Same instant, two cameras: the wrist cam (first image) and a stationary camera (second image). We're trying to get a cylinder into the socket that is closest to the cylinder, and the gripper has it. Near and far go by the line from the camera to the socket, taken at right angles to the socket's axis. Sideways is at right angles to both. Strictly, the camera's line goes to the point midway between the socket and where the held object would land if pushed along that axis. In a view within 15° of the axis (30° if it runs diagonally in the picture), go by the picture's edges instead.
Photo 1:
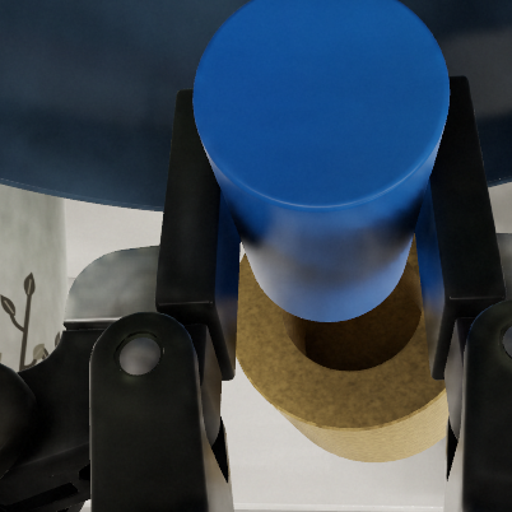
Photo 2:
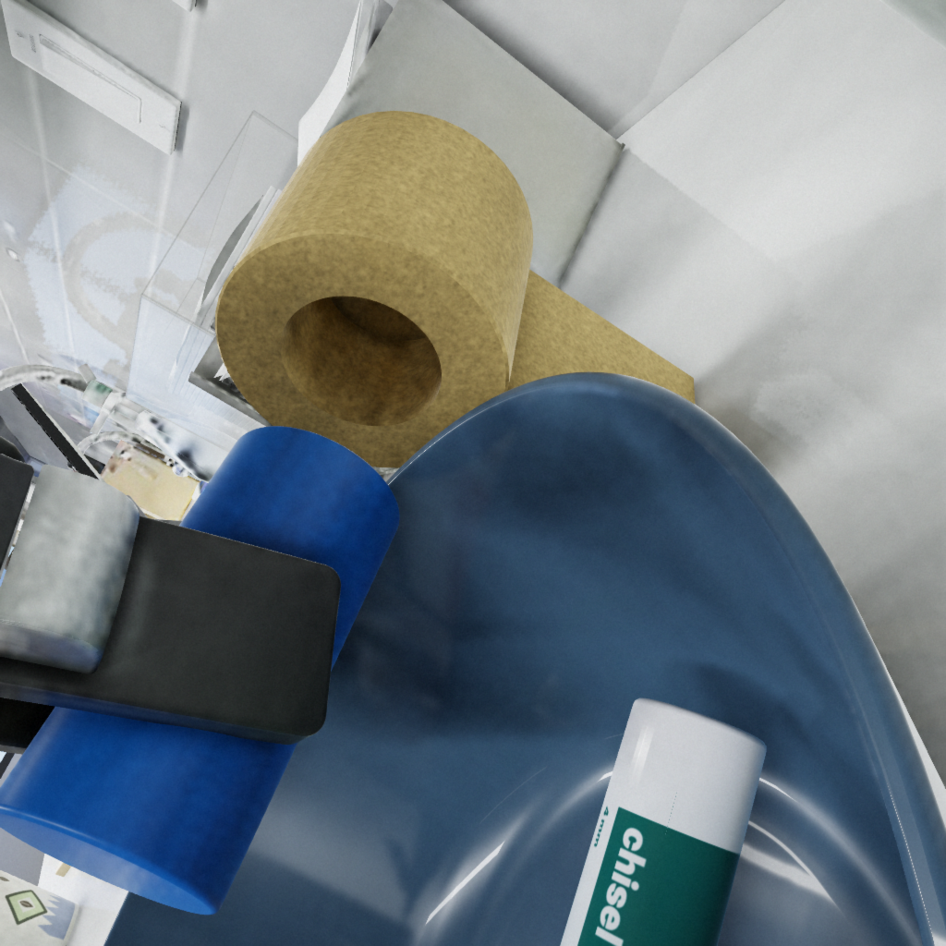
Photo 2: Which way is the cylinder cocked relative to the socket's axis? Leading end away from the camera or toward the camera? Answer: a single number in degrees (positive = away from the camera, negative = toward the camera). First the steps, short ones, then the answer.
If it were straight, the cylinder would be seen about 51° from end-on
It's seen about 58° from end-on
Its tail end leans 58 - 51 = 7° away from the camera, so its leading end points toward the camera
=> -7

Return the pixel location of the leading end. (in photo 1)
(327, 245)

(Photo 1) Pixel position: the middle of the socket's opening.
(350, 302)

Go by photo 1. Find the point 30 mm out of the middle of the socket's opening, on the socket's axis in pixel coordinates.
(330, 251)

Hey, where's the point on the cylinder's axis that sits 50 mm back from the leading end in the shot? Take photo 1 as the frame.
(321, 128)

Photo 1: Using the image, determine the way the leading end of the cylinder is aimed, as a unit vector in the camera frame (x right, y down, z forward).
[0.09, 0.26, 0.96]

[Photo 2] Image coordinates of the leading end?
(316, 488)

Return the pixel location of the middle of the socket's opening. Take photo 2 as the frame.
(360, 365)

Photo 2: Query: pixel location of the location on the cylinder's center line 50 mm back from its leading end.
(150, 781)

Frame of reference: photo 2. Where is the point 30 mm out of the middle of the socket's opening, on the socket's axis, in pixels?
(317, 479)

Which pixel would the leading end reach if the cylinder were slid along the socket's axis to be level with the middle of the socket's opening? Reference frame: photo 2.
(363, 366)

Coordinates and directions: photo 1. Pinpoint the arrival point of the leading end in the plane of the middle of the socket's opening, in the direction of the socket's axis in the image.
(350, 300)

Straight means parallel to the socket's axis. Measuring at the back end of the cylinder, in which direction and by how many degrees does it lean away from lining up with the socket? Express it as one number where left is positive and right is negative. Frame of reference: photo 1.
-6°

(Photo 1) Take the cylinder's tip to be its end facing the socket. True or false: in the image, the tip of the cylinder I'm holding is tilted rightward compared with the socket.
False
